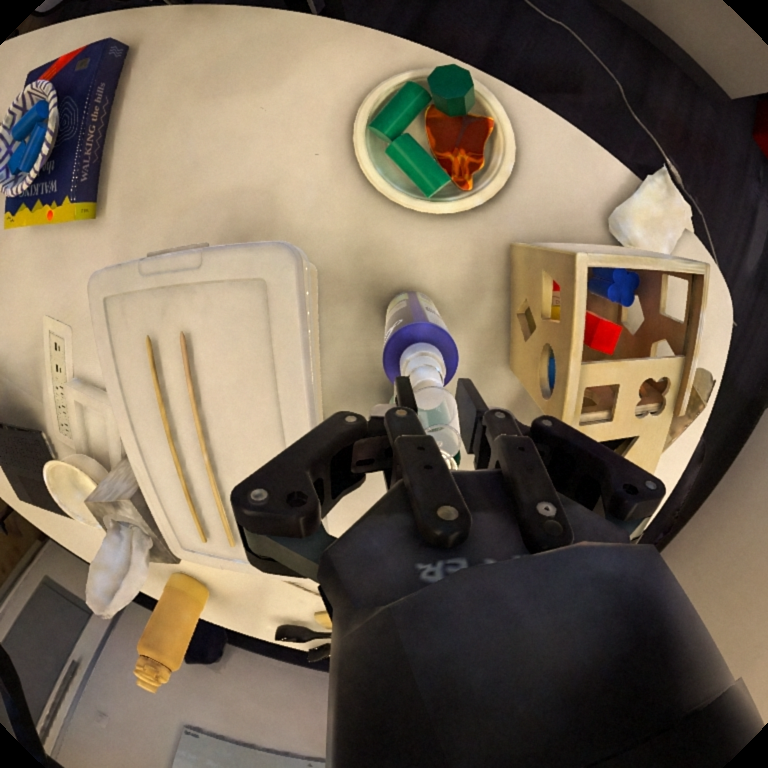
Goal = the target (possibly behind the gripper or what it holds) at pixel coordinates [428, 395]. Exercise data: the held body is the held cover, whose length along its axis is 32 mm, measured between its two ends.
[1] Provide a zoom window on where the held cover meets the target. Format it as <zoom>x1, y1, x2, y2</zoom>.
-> <zoom>370, 340, 490, 460</zoom>
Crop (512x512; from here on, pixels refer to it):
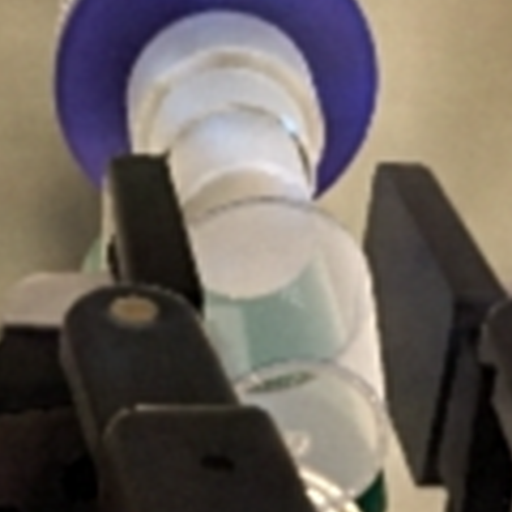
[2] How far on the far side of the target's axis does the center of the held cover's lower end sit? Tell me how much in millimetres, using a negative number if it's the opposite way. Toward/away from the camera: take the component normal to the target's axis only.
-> 3
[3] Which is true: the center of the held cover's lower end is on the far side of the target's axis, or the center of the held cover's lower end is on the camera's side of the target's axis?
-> Far side
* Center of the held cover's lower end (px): (260,296)
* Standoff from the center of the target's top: 10 mm
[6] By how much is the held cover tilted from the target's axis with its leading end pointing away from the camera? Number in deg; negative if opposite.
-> 1
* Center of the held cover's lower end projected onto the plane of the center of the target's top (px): (252,257)
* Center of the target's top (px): (247,236)
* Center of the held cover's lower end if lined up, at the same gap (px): (255,275)
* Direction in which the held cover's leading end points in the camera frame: [0.01, -0.40, 0.92]
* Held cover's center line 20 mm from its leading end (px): (282,385)
